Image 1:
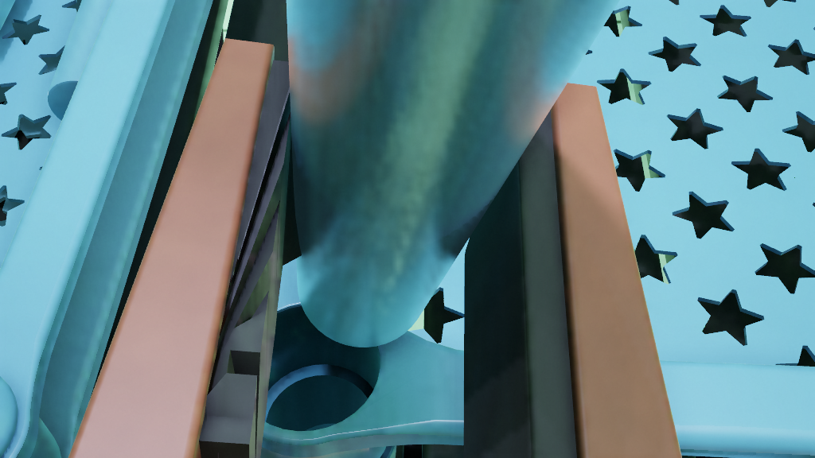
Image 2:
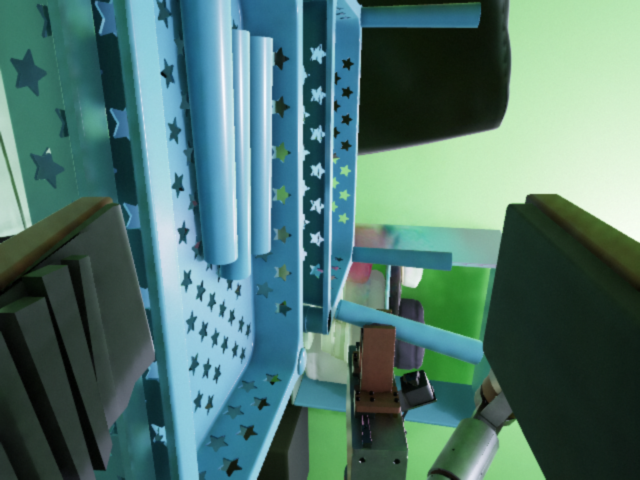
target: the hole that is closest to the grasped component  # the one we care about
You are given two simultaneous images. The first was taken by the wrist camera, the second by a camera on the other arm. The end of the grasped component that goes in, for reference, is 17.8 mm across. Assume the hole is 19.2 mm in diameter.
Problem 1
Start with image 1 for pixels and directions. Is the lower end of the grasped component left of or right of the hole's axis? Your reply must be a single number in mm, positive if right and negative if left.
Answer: 8.8
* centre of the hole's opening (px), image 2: [329, 321]

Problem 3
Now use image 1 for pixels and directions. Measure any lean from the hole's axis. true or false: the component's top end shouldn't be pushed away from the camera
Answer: false

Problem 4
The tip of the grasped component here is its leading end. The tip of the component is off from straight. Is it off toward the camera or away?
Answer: away
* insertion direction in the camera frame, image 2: [-0.98, -0.07, 0.18]
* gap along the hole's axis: 5.3 mm
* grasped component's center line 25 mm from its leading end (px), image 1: [378, 224]
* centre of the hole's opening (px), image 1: [307, 363]

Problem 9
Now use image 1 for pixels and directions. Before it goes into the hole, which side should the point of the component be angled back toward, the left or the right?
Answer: It should be angled back toward the right.

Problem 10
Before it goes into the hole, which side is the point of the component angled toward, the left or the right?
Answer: It's angled toward the left.
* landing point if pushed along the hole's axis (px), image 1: [364, 307]
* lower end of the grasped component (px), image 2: [337, 308]
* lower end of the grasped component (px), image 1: [362, 285]

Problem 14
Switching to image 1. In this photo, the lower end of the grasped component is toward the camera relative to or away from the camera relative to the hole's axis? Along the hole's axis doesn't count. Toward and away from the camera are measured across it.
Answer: away
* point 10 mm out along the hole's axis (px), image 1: [299, 323]
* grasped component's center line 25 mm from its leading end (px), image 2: [364, 317]
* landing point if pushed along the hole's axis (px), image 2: [331, 308]
